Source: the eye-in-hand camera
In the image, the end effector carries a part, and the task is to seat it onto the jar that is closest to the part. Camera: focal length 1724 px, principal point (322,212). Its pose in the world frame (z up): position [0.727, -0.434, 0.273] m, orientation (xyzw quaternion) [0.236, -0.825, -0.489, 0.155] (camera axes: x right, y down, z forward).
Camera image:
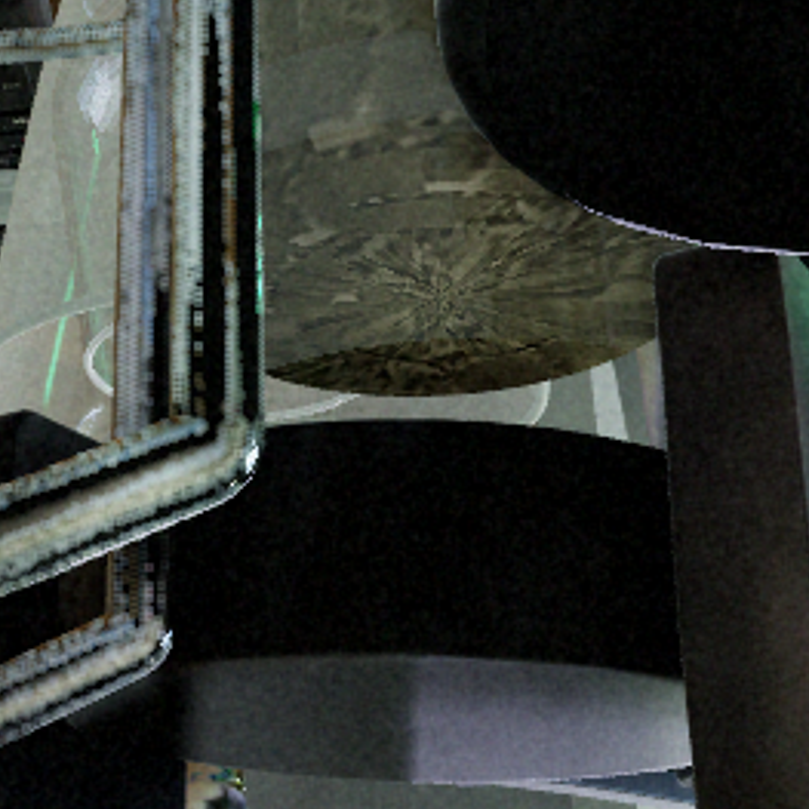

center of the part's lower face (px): (415,534)
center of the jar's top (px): (440,297)
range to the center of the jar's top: 12.2 cm
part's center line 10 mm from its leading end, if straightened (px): (424,689)
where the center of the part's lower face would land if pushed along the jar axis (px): (403,288)

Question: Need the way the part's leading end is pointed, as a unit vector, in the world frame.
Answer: [-0.03, -0.06, -1.00]

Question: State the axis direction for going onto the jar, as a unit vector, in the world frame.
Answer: [0.00, 0.00, -1.00]

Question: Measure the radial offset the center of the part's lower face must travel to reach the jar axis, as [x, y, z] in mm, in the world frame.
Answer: [-3.2, 0.0, 0.0]

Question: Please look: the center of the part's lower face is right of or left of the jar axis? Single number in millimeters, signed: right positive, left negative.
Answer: -3

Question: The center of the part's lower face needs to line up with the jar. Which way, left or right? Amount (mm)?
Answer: right, 3 mm

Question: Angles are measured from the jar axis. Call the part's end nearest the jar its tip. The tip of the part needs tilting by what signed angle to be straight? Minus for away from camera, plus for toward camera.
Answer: -2°

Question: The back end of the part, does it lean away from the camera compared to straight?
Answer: Yes

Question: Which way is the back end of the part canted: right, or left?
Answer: It's canted left.

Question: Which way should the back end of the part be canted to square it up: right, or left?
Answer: It should be canted right.

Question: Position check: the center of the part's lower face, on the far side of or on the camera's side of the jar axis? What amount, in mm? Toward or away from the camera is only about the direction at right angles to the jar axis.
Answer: camera's side, 2 mm

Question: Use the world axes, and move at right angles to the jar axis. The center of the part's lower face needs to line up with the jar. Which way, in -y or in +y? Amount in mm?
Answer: 0 mm
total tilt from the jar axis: 4°
